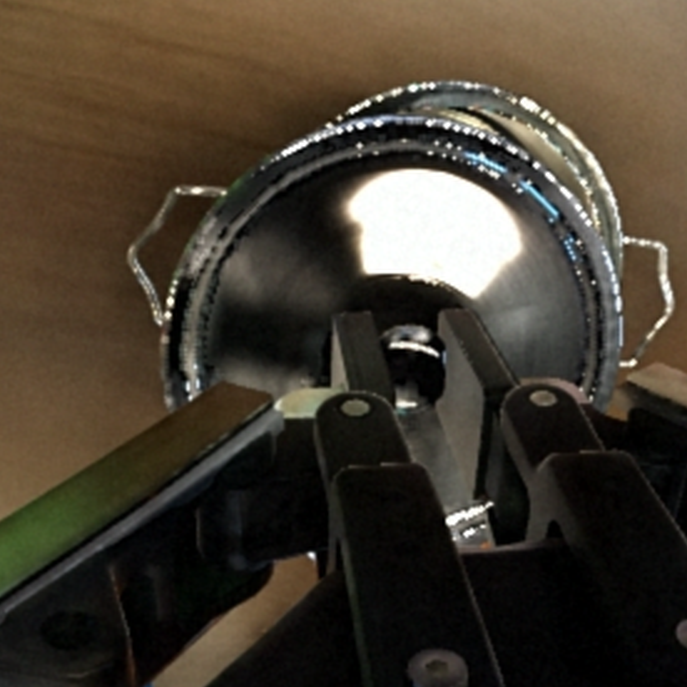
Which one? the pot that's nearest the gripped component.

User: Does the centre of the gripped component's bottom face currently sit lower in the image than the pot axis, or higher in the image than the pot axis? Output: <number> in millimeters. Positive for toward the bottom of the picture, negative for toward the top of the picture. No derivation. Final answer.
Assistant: +4.0
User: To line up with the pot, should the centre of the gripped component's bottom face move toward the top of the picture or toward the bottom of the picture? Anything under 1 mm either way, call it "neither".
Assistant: Up
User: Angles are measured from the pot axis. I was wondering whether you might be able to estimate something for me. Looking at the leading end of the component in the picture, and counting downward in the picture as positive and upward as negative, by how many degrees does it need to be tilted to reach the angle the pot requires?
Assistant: -7°
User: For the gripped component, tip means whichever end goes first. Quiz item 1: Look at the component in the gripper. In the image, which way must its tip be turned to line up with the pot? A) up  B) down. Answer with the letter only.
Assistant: A
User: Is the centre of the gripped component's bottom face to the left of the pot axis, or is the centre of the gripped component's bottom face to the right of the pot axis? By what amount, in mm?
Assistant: Left, 17.8 mm
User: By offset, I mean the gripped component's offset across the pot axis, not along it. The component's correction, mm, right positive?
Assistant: 17.8 mm
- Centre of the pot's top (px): (442, 294)
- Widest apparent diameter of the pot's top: 415 px
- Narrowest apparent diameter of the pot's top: 370 px
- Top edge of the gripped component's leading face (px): (406, 145)
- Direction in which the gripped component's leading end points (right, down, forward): [0.05, -0.13, 0.99]
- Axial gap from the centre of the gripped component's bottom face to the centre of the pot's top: 24.6 mm
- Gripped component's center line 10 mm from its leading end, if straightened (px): (412, 373)
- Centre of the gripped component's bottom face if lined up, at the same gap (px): (480, 331)
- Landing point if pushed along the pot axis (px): (369, 313)
